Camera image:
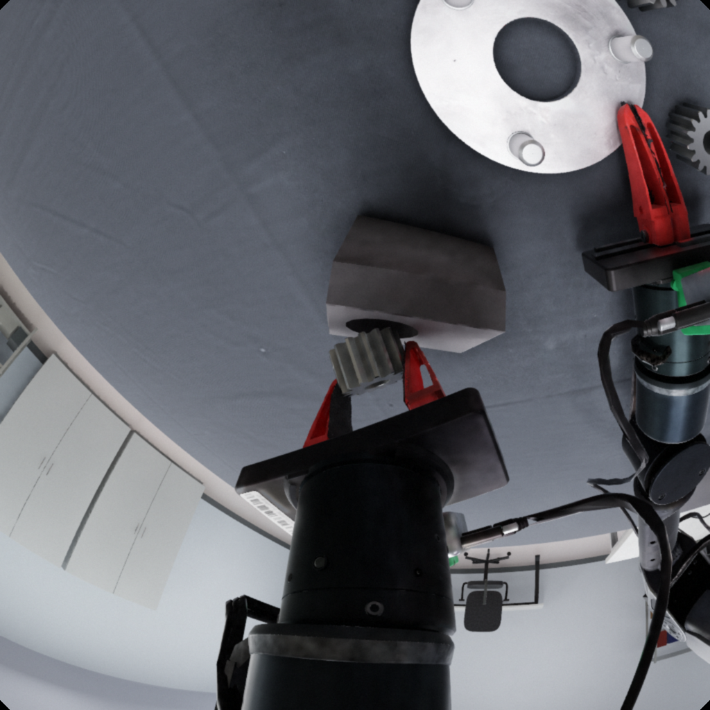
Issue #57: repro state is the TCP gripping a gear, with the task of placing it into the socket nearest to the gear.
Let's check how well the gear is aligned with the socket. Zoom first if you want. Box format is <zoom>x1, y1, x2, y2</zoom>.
<zoom>290, 280, 460, 450</zoom>
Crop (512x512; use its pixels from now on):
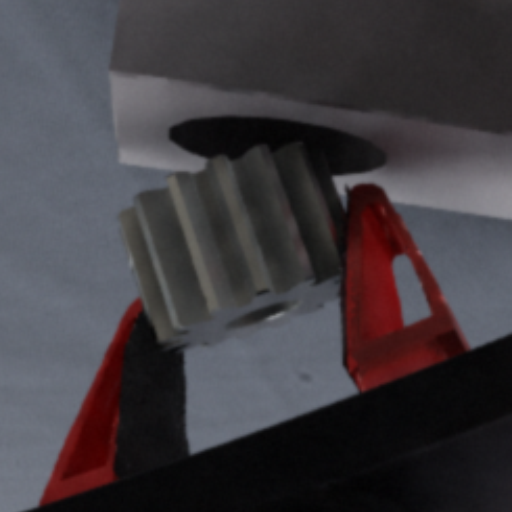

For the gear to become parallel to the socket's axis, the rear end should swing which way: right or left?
Left

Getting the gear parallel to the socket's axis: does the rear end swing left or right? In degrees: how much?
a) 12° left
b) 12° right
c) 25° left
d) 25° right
c

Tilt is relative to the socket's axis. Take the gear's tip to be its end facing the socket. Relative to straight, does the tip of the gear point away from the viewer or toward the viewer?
away

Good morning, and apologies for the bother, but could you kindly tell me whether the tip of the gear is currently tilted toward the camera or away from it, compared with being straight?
Away

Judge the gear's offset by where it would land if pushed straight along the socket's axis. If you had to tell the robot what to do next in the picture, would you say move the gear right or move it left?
I'd say move it right.

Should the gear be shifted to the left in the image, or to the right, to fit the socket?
It should be shifted to the right.

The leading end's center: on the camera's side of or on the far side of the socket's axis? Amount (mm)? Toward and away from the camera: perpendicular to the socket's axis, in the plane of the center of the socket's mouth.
1.4 mm to the far side
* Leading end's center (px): (220, 190)
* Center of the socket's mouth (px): (277, 148)
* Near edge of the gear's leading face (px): (216, 154)
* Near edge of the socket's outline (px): (284, 119)
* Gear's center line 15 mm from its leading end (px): (245, 261)
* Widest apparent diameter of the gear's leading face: 217 px
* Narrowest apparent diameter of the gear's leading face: 63 px
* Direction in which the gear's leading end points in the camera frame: [-0.31, -0.91, 0.26]
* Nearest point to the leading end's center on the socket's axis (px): (271, 195)
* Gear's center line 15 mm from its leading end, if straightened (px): (210, 266)
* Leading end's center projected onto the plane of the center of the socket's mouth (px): (226, 144)
